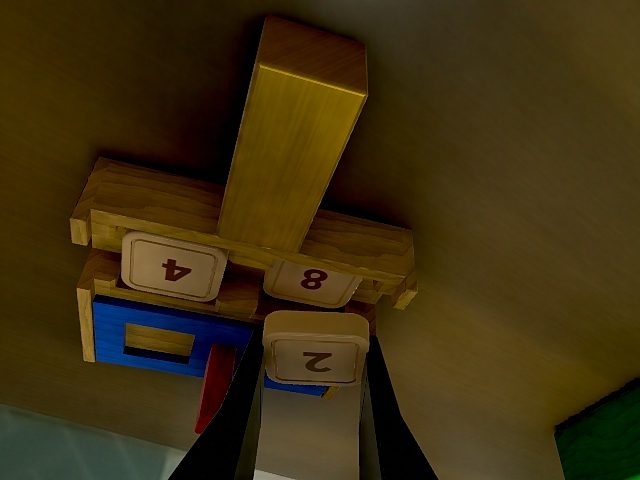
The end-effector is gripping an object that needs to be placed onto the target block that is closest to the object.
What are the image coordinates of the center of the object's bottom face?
(316, 338)
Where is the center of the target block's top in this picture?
(313, 280)
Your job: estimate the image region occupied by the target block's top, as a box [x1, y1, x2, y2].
[259, 242, 374, 312]
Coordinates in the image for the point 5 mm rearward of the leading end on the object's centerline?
(315, 354)
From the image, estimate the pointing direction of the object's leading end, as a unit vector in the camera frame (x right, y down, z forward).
[0.04, -0.75, 0.66]
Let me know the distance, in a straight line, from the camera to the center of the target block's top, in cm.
16.0 cm
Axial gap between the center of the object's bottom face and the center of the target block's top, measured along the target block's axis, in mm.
20 mm
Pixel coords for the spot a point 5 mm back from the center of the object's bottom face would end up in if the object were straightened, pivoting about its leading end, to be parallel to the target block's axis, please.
(316, 354)
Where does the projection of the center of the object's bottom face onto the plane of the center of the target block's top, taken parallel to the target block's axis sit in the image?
(319, 281)
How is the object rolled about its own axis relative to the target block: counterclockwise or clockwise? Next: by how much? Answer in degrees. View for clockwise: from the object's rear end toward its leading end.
Counterclockwise, 16°
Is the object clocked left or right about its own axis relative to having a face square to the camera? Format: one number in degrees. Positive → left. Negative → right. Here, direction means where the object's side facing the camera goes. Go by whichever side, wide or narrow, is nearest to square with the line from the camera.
1
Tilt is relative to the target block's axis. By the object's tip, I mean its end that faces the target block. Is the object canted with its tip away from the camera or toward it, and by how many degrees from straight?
Tip away from the camera, 2°
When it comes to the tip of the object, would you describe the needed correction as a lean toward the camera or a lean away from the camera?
Toward
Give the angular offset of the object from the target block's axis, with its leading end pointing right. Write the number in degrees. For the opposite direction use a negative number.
0
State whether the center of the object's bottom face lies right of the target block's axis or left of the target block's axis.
Right
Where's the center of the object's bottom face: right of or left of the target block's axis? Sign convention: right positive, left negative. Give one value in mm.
2
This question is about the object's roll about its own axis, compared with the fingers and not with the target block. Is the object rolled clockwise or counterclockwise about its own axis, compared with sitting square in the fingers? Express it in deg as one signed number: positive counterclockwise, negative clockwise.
2
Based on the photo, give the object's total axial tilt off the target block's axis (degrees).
2°
